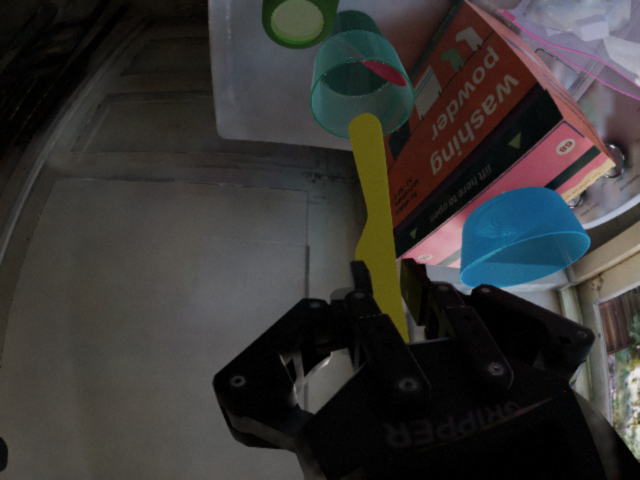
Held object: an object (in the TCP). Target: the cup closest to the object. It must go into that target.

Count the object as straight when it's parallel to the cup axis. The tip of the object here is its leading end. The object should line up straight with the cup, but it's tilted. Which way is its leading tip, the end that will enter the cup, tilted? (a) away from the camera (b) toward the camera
b

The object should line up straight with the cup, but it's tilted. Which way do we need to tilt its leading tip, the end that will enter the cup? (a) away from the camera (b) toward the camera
a

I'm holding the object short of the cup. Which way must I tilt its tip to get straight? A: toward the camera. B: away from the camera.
B
